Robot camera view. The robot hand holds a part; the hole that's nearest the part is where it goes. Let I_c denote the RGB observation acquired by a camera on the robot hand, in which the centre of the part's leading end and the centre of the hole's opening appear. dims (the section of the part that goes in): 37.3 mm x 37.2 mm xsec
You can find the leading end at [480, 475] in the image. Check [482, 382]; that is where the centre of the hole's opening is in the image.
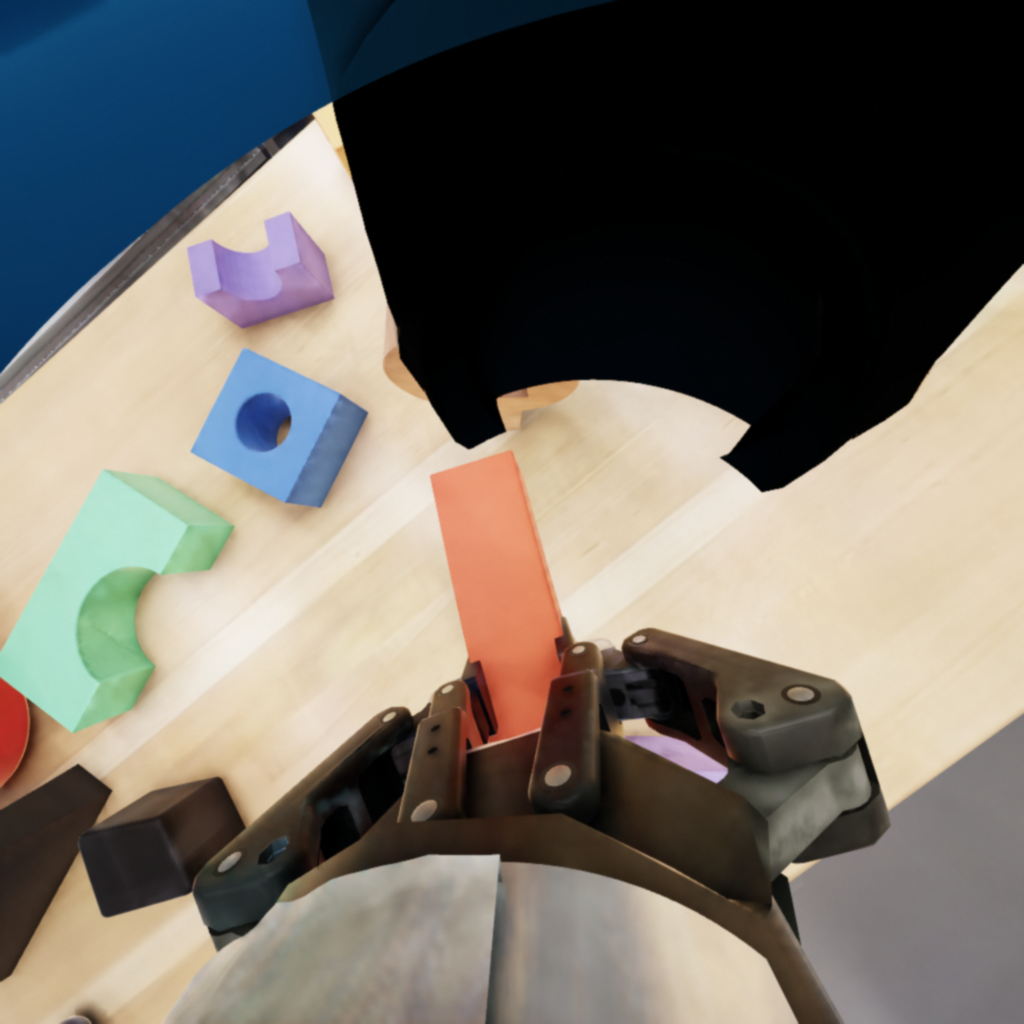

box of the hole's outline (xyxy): [427, 363, 528, 397]
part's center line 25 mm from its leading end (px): [493, 526]
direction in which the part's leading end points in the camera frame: [-0.25, -0.93, 0.26]
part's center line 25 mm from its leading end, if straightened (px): [477, 529]
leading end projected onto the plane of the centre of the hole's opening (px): [484, 384]
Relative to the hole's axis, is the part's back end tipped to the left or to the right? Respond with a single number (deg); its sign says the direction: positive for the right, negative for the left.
16.0
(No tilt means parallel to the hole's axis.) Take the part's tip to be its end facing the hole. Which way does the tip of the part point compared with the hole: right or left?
Left
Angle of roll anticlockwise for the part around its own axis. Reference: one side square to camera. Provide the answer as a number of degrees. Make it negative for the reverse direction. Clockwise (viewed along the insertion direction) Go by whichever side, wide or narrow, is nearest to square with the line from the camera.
8.1
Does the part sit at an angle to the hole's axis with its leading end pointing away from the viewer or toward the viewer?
away
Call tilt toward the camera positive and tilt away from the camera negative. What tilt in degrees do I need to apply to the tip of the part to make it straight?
+13.8°
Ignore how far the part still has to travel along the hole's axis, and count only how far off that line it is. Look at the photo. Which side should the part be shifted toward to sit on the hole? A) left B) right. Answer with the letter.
A
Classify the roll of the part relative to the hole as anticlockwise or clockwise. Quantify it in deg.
0.9° anticlockwise
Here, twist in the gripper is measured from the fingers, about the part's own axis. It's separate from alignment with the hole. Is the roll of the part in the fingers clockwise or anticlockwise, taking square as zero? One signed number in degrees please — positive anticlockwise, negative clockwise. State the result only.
0.3
